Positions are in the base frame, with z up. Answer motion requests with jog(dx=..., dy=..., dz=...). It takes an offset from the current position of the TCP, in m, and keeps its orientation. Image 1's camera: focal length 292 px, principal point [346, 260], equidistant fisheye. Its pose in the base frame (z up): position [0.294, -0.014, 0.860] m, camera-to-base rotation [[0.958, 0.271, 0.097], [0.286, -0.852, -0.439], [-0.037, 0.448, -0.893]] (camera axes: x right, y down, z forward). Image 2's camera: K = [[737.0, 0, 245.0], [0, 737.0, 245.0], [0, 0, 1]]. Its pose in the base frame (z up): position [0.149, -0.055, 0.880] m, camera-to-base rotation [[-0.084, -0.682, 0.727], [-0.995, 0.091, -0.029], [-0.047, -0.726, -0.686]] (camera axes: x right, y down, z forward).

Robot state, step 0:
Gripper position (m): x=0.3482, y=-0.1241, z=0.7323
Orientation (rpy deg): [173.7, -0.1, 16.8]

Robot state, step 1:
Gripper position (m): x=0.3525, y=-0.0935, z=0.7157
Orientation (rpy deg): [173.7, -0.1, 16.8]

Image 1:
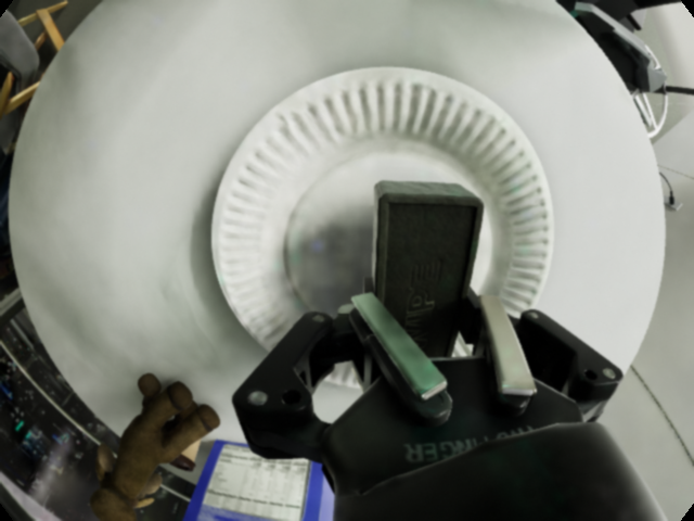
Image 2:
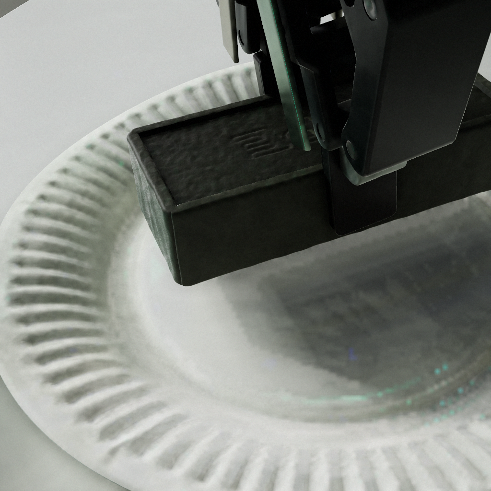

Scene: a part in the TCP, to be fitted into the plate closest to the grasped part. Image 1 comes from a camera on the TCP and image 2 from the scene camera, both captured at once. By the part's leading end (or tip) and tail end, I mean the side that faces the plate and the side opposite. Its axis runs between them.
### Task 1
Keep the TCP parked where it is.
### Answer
jog(dx=0.0000, dy=0.0000, dz=0.0000)
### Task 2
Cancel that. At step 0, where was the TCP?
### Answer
x=0.3482, y=-0.1241, z=0.7323
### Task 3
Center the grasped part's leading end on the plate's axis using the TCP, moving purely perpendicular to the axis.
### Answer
jog(dx=-0.0089, dy=0.0055, dz=0.0000)
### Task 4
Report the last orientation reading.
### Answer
[173.7, -0.1, 16.8]
